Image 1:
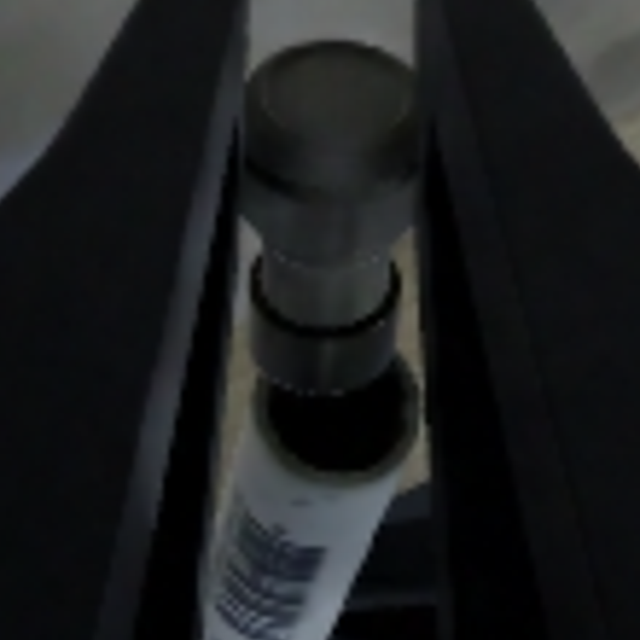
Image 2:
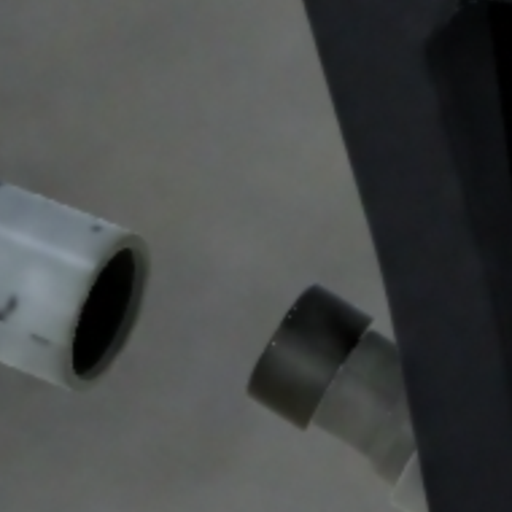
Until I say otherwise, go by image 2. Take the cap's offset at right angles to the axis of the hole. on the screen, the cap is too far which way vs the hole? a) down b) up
b
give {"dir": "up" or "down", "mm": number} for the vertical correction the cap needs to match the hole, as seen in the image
{"dir": "down", "mm": 3.4}
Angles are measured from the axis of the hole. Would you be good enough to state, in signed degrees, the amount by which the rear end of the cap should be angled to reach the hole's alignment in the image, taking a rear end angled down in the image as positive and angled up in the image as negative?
-10°
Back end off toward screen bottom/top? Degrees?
Toward screen bottom, 10°
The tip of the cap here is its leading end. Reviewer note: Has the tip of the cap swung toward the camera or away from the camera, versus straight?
The tip has swung 14° toward the camera.
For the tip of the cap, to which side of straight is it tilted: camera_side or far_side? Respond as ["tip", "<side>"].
["tip", "camera_side"]
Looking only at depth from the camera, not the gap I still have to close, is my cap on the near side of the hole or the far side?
It's on the far side.
